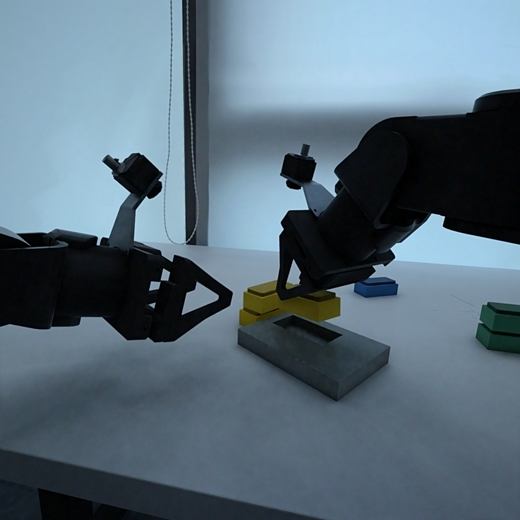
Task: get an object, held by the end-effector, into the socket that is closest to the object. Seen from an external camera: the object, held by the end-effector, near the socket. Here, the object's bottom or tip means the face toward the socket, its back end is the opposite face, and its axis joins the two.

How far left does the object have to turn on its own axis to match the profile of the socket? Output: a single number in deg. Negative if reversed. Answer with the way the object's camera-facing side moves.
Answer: -8
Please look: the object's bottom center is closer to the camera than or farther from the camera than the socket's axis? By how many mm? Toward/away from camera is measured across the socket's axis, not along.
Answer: Unclear from this view: somewhere between 7.0 mm closer and 4.0 mm farther. A closer look or another angle would help.
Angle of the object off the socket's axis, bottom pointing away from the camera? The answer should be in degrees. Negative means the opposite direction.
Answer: -4
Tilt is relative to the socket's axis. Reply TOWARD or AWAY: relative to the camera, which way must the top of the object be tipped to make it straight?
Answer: TOWARD
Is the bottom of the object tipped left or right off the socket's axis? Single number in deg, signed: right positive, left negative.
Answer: 5
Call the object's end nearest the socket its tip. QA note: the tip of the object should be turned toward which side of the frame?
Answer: Left
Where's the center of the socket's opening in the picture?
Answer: [306, 328]
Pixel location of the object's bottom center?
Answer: [307, 311]
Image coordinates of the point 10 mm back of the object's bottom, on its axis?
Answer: [307, 302]
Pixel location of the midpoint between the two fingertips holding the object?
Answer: [290, 292]
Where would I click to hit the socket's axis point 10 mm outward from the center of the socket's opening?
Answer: [306, 320]
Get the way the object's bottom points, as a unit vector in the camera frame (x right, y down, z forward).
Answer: [0.03, 0.99, 0.14]
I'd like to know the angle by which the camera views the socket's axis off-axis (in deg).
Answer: 66
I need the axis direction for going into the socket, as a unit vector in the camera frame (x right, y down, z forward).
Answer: [-0.04, 0.97, 0.22]
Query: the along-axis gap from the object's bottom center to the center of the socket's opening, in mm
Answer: 19.5
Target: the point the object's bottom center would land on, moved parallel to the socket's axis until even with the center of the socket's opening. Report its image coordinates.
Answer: [306, 328]
